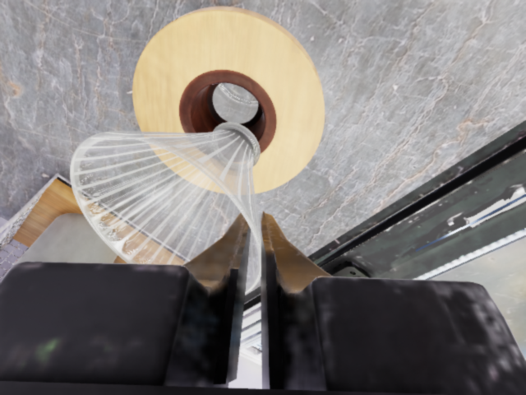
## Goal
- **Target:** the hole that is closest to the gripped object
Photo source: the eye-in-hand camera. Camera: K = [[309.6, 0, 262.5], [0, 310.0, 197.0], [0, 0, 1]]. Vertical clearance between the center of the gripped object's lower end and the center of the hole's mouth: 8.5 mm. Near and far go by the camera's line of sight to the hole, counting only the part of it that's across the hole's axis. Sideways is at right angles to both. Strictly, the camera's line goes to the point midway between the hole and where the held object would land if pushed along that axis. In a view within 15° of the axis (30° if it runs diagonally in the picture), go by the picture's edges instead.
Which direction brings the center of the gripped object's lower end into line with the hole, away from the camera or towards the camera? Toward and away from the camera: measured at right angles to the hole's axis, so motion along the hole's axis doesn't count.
towards
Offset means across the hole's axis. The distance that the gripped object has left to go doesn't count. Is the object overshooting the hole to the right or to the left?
right
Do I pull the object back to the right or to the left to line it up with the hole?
left
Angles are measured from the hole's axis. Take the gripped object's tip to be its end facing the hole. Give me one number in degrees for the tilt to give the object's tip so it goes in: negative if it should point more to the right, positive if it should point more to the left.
+13°
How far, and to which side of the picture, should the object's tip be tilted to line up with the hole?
13° to the left
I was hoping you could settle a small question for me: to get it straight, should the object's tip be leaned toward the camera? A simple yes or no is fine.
No
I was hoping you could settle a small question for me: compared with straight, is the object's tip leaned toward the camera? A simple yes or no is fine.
Yes
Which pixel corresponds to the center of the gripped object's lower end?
[235, 146]
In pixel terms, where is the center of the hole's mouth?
[227, 120]
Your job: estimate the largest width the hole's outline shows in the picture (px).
77
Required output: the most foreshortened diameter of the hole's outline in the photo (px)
67
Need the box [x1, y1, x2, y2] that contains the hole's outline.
[191, 83, 263, 152]
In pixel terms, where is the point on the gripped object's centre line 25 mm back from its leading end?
[217, 167]
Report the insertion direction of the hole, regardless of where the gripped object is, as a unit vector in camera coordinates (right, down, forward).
[0.11, -0.63, 0.77]
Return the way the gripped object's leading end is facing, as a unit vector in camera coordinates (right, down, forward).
[0.35, -0.60, 0.72]
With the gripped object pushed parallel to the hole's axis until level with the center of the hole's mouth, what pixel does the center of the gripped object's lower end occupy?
[238, 139]
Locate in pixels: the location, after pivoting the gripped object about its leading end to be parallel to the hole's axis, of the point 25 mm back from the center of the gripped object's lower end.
[228, 168]
